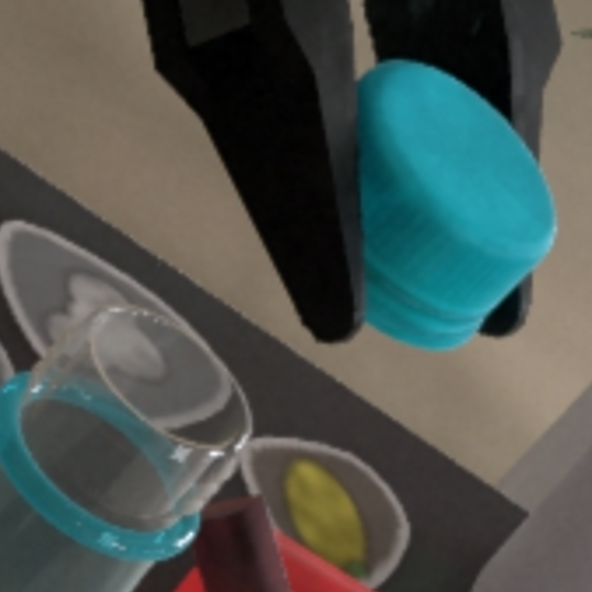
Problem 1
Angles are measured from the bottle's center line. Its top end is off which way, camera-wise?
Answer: Toward the camera.
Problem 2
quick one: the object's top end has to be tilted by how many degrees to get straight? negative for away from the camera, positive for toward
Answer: -4°
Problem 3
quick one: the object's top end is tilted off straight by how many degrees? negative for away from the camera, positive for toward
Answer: +4°
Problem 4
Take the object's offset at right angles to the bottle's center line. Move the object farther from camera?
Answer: No
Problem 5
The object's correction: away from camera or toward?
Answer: Toward the camera.
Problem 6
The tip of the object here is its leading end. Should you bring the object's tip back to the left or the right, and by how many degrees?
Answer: The right, 5°
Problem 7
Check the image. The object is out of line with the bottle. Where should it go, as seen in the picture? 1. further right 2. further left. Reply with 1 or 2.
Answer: 2
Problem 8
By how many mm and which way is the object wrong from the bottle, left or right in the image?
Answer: 8.1 mm right
